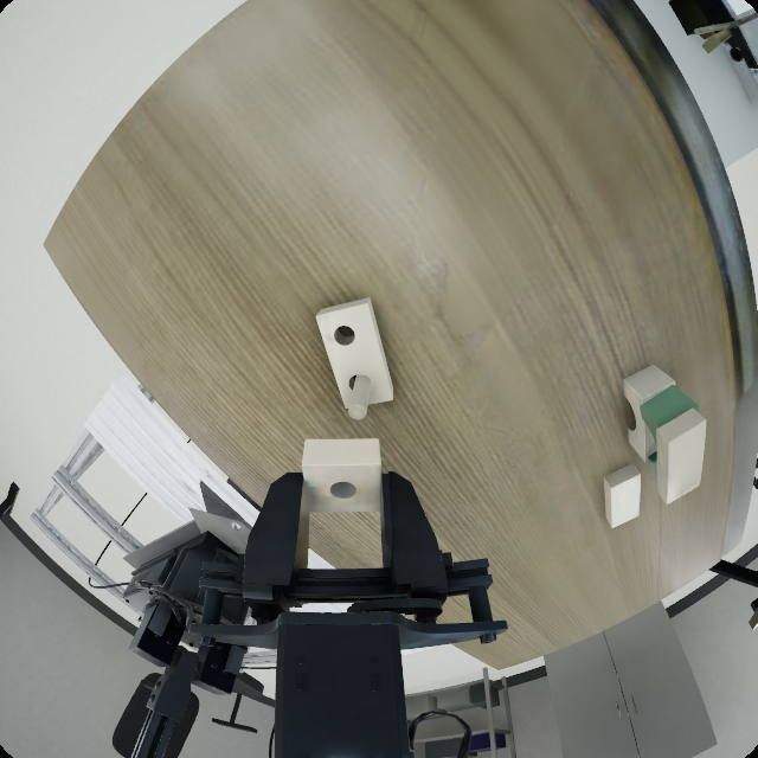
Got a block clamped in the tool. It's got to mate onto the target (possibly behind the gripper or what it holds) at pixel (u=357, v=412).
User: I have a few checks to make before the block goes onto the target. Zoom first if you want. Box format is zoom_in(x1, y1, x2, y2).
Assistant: zoom_in(290, 400, 420, 530)
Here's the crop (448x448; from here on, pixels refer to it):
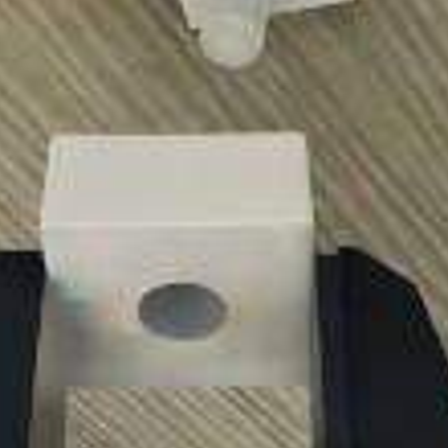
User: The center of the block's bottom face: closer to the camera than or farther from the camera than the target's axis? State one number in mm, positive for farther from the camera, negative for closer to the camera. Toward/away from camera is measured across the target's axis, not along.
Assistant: 5.9
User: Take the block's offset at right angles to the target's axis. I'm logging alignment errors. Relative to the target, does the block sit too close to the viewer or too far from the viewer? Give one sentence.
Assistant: It sits too far from the viewer.
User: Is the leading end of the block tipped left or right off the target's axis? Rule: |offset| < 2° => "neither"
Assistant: Left
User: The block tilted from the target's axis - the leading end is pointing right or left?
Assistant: Left
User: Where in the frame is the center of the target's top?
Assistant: (231, 42)
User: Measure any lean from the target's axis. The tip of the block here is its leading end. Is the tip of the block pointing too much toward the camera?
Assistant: Yes
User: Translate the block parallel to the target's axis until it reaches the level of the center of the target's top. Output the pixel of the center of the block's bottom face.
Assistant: (212, 74)
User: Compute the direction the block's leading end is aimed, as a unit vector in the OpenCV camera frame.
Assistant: [-0.06, -0.53, 0.85]
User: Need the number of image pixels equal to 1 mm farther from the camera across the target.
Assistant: 6.0
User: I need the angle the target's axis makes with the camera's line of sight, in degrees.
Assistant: 32
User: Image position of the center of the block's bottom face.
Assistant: (183, 220)
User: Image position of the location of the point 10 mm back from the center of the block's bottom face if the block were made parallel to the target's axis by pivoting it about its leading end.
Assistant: (172, 273)
